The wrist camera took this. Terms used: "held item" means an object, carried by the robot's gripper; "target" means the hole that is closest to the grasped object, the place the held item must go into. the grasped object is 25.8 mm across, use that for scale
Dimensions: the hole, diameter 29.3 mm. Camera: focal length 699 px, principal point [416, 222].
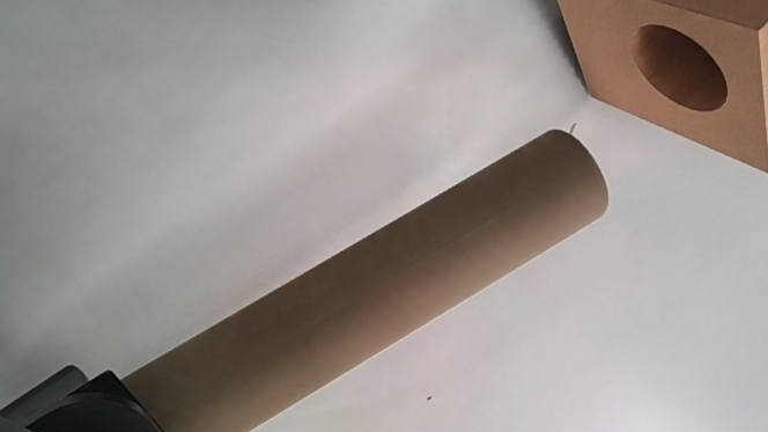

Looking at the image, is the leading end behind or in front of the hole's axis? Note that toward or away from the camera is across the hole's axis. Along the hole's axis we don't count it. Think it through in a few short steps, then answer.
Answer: Leading end at [581, 169], hole at [677, 69]
Gap along the axis ≈ 36.6 mm
Pushed straight in, it lands at [673, 72]
Its miss has a component of 4.0 px away from the viewer
Scale that way ≈ 2.08 px/mm
Offset = 4.0 / 2.08 = 1.9 mm
Answer: Behind
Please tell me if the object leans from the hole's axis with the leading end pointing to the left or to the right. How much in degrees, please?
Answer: Right, 15°
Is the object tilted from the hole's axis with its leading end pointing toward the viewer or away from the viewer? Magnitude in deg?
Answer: Away, 2°
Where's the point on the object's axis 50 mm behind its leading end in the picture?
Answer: [413, 269]
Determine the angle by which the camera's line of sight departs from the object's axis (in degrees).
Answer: 69°
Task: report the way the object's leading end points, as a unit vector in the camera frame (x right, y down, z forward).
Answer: [0.86, -0.50, 0.14]
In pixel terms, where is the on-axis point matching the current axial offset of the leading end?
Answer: [583, 168]
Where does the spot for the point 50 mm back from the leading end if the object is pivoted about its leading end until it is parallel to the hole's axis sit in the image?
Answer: [447, 312]
